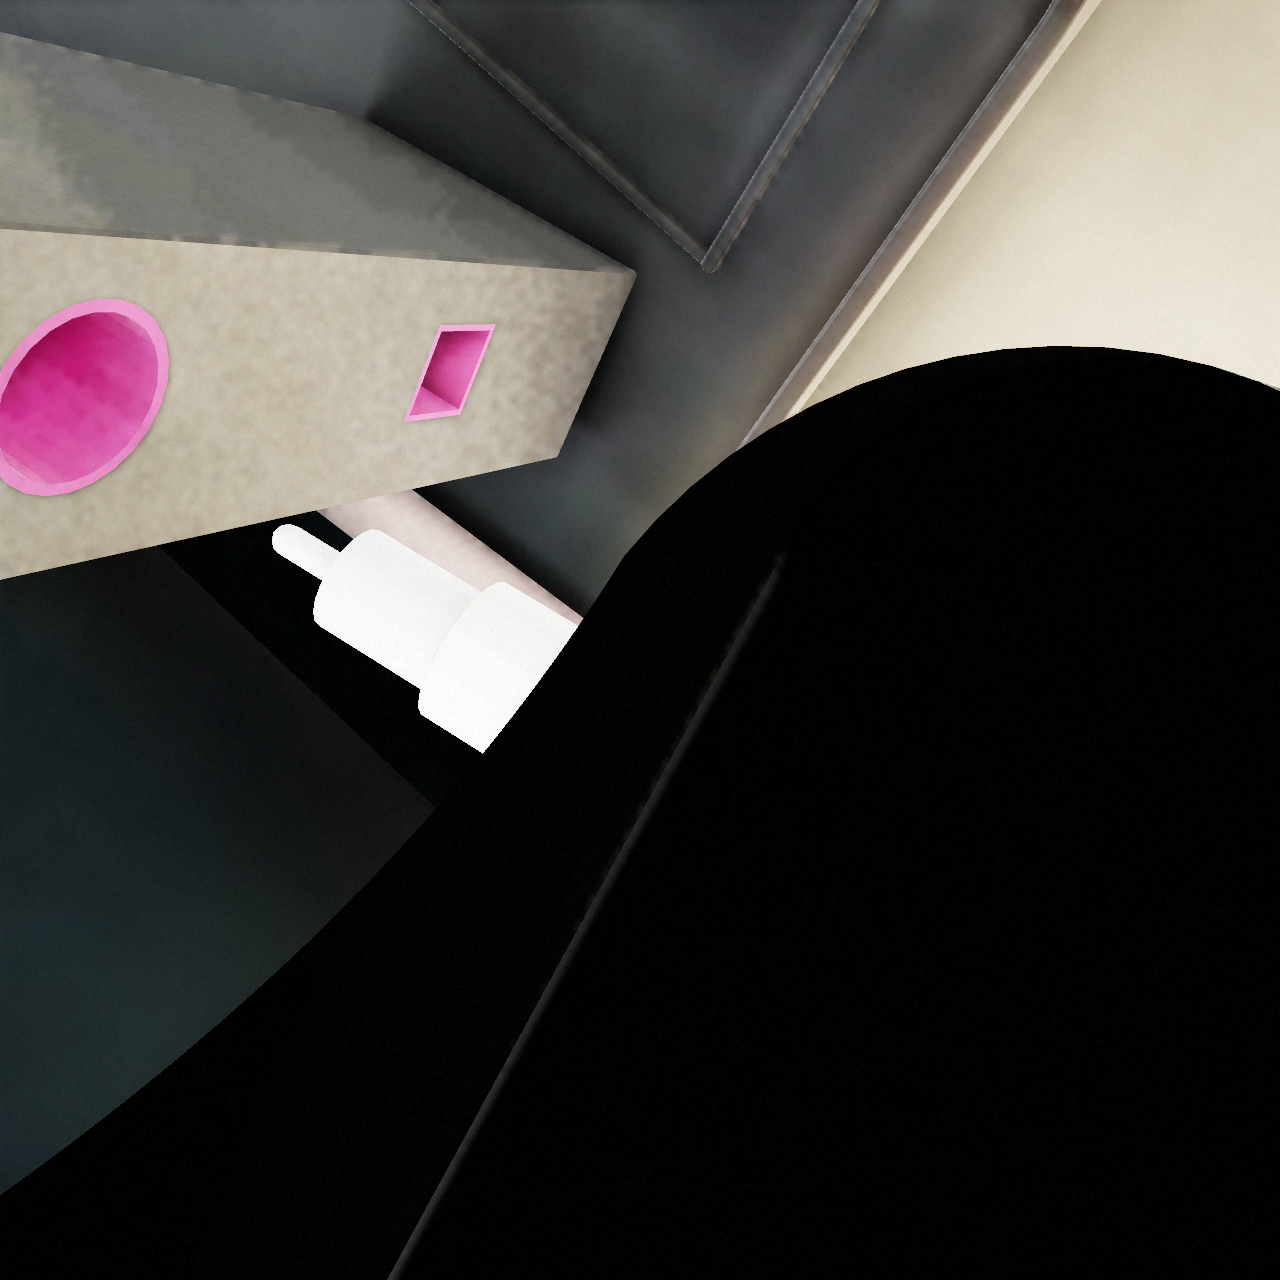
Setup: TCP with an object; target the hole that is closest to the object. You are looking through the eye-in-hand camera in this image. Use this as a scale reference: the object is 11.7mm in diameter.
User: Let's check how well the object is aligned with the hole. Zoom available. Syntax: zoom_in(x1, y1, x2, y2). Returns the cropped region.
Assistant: zoom_in(10, 230, 790, 1010)
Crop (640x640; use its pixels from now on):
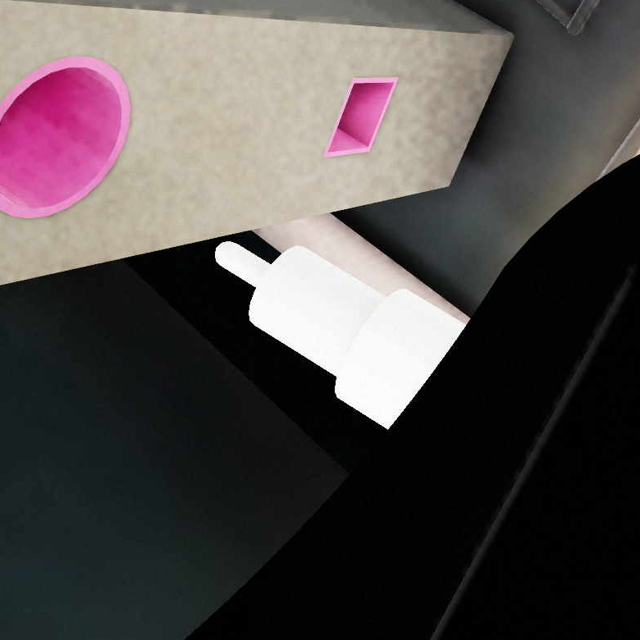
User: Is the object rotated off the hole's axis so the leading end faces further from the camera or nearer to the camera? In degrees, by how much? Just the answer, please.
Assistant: 3.8° nearer
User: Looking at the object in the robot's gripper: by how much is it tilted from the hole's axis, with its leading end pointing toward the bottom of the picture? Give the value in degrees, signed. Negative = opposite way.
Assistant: 2.6
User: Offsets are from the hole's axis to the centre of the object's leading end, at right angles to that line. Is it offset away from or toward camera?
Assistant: Away
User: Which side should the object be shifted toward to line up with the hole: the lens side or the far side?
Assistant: the lens side
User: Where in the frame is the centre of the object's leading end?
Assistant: (217, 248)
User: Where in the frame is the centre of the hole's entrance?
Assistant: (59, 139)
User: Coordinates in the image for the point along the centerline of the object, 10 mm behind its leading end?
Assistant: (303, 300)
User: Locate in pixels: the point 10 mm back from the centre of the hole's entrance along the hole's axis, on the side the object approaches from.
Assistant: (135, 192)
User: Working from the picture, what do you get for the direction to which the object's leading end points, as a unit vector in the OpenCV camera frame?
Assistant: [-0.85, -0.51, 0.16]
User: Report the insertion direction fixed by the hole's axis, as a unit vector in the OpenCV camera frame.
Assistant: [-0.82, -0.53, 0.23]
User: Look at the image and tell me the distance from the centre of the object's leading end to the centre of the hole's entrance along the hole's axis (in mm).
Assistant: 18
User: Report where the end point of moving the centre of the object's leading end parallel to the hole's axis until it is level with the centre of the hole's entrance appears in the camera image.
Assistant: (85, 157)
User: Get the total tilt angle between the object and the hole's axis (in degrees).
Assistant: 4.6
